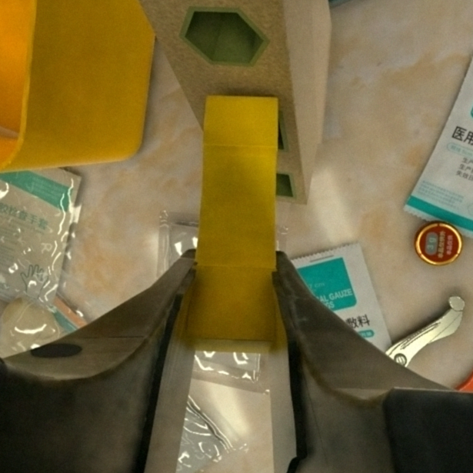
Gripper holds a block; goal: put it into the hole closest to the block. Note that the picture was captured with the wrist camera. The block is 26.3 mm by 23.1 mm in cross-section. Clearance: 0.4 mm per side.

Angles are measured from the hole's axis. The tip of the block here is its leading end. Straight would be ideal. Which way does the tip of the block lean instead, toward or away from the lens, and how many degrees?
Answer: Away from the lens, 6°
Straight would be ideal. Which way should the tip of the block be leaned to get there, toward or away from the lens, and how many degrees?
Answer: Toward the lens, 6°
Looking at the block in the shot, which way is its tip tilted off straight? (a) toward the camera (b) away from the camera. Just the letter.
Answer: b
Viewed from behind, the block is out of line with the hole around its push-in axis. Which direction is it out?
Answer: Clockwise
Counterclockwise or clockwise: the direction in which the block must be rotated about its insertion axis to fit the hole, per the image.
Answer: counterclockwise
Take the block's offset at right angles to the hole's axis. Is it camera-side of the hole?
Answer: Yes.
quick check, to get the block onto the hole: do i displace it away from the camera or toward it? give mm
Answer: away from the camera, 17 mm
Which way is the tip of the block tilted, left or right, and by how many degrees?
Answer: Left, 9 degrees
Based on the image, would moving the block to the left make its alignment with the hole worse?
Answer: Yes
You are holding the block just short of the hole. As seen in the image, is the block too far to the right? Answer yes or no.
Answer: No
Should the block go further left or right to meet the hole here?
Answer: right
